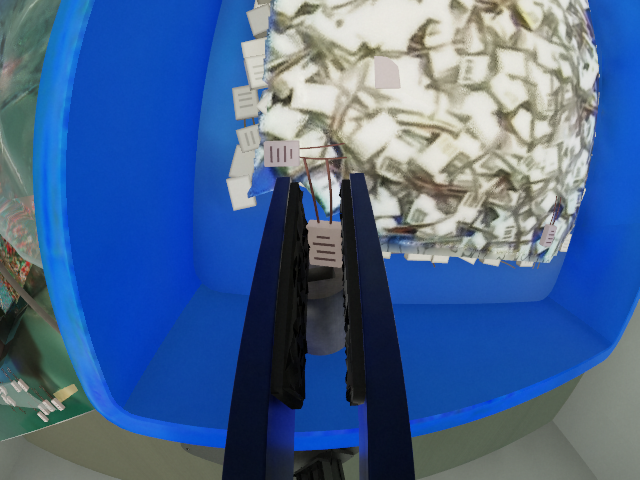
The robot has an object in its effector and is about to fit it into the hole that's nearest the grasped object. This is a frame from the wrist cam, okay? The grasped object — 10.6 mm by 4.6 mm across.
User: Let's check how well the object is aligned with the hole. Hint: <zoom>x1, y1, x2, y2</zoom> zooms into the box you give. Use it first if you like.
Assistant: <zoom>250, 150, 420, 320</zoom>
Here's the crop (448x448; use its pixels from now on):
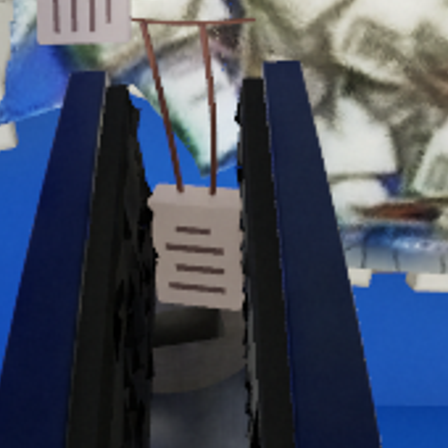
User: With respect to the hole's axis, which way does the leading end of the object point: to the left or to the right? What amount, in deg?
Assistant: 0 degrees
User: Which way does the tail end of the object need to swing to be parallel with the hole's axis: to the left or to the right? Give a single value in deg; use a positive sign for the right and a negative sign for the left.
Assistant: 0
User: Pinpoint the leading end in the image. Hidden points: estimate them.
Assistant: [203, 296]
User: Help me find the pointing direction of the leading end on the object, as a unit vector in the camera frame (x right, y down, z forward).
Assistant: [0.07, 0.82, 0.56]
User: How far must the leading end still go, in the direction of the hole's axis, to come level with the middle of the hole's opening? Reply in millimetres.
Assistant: 3.1 mm
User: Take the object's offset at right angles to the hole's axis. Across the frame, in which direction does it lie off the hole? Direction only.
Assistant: right
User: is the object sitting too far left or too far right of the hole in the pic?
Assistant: too far right
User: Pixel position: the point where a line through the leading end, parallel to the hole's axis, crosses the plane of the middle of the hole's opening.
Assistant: [204, 316]
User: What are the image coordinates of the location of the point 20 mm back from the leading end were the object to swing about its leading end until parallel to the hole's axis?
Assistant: [191, 148]
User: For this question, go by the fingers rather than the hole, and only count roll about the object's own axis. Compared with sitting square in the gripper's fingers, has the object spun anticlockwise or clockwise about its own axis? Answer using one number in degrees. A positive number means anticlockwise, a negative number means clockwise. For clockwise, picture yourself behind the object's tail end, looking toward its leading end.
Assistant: -13
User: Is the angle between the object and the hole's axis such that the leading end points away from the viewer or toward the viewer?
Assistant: Away
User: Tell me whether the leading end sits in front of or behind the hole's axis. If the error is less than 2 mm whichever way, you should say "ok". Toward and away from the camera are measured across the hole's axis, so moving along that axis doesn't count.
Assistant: ok
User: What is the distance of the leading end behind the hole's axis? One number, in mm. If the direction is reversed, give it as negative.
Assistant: 1.6
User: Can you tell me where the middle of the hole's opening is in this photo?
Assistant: [171, 327]
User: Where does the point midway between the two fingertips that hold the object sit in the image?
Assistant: [193, 164]
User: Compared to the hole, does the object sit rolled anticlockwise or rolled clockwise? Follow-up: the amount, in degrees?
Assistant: 23 degrees clockwise
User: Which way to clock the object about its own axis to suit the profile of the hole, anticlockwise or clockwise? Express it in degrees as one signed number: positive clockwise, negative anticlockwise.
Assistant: -23
